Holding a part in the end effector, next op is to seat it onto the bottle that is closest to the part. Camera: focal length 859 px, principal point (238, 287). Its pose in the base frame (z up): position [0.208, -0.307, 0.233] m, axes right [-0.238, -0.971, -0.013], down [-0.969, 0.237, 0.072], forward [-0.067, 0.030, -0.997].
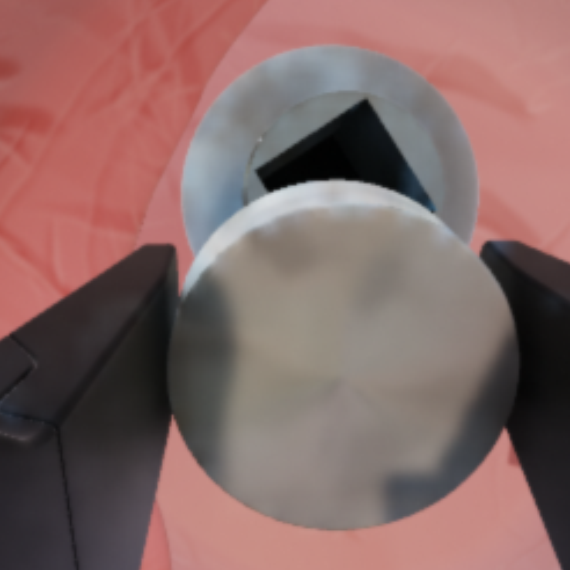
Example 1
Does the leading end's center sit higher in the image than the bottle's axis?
no

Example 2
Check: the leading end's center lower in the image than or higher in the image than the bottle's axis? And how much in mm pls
lower, 19.3 mm

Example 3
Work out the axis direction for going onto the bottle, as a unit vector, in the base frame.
[0.00, 0.00, -1.00]

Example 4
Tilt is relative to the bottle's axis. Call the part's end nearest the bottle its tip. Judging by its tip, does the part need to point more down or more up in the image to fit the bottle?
down

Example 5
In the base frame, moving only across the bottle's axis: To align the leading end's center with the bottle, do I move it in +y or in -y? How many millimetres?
-y, 9.3 mm

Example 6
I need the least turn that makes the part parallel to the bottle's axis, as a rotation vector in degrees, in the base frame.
[2, 12, 0]

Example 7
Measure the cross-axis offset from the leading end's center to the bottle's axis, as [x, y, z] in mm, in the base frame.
[17.6, -9.3, 0.0]
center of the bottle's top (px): (345, 190)
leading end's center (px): (330, 334)
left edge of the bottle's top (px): (246, 190)
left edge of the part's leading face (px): (175, 334)
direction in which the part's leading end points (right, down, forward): [0.00, -0.28, 0.96]

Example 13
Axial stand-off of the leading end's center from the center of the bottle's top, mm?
Unclear when looking along the axis: roughly 22 to 36 mm. A look from the side would settle it.
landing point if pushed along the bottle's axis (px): (314, 312)
